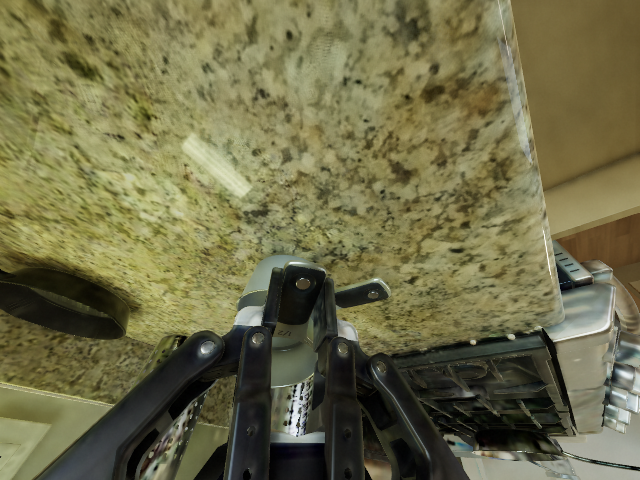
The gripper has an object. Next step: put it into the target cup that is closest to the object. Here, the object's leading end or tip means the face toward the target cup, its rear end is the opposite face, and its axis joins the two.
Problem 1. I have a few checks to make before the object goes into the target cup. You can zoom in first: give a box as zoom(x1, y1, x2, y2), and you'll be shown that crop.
zoom(230, 260, 370, 400)
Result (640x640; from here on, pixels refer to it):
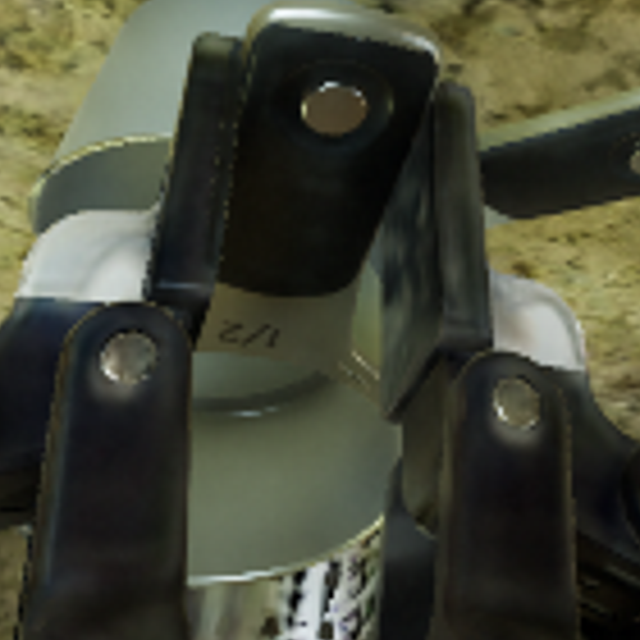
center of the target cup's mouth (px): (234, 252)
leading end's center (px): (221, 310)
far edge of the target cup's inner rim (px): (216, 332)
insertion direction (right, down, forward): [0.08, -0.69, 0.72]
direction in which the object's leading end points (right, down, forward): [-0.08, -0.51, 0.86]
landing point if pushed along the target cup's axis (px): (234, 254)
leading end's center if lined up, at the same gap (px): (222, 308)
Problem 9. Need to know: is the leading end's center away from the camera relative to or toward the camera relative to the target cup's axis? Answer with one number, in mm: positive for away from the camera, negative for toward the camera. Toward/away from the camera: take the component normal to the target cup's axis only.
0.8
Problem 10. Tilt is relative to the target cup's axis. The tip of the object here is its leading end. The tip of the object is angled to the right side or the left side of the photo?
It is angled to the left side.
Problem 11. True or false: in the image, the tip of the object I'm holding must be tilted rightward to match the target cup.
True
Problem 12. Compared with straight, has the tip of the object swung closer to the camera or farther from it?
farther
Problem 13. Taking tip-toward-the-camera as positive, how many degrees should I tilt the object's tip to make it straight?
15 degrees
